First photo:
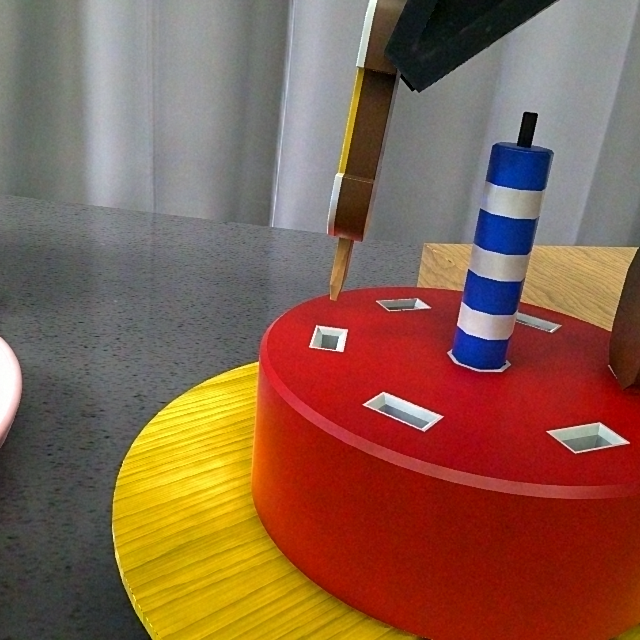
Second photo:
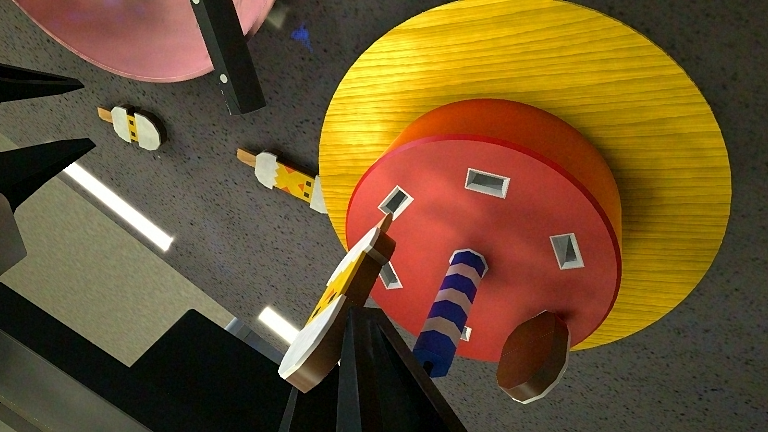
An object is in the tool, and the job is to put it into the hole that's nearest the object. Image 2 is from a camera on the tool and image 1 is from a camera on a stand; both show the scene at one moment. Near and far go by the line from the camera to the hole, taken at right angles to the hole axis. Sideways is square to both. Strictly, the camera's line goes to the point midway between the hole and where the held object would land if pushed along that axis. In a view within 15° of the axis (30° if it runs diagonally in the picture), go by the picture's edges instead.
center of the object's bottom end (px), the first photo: (335, 296)
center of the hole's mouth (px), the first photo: (329, 338)
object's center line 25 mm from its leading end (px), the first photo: (356, 192)
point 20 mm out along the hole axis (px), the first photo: (338, 259)
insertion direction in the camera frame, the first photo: [-0.10, 0.92, 0.37]
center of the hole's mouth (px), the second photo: (395, 203)
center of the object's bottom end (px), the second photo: (385, 218)
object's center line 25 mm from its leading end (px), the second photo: (361, 263)
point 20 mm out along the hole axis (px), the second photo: (374, 232)
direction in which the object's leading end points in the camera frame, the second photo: [0.30, -0.56, 0.77]
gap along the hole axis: 11 mm
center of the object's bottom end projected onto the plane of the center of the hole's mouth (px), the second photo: (396, 203)
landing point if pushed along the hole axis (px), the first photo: (330, 337)
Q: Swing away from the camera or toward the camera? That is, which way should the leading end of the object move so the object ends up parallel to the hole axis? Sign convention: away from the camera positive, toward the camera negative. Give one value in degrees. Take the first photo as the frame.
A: 0
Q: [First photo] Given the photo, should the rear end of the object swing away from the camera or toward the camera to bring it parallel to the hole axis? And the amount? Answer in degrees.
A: 0°
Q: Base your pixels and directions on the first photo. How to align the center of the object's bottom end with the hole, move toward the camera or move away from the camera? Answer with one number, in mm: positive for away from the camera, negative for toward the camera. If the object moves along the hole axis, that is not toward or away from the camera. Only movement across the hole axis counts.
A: 0
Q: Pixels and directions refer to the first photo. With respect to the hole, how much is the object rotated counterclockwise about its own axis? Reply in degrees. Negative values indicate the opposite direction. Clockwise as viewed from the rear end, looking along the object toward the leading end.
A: -2
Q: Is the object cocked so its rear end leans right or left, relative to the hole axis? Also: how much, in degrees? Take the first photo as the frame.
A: 5° right
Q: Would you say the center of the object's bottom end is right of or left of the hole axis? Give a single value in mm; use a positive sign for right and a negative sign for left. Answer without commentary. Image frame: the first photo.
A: 0
